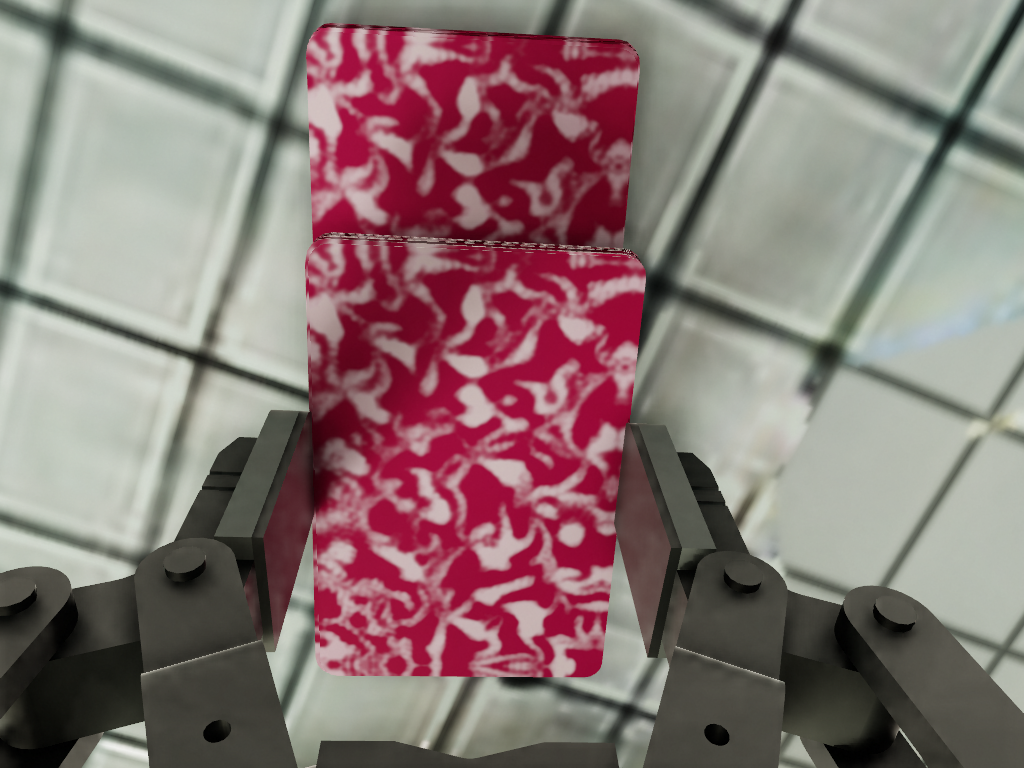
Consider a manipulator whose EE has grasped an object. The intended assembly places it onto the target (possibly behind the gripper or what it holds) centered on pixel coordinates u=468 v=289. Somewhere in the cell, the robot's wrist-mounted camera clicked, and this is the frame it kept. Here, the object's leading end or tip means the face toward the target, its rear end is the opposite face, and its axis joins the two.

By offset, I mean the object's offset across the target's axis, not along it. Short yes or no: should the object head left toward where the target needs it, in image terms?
No

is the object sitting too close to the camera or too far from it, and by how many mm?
too far from the camera, 33.0 mm
